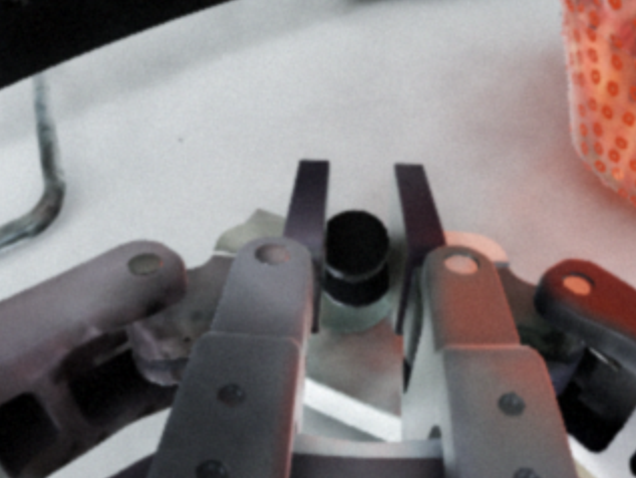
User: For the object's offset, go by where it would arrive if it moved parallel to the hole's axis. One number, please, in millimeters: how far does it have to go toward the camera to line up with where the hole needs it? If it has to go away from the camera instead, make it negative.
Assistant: +3.9 mm

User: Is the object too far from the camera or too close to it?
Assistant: Too far from the camera, by 3.9 mm.

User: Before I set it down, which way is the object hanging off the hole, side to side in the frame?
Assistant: Right

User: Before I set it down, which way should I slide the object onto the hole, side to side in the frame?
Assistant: Left

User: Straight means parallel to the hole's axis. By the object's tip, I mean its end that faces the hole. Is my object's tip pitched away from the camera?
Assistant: Yes.

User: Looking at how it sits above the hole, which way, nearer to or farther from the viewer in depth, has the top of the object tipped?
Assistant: Toward the viewer
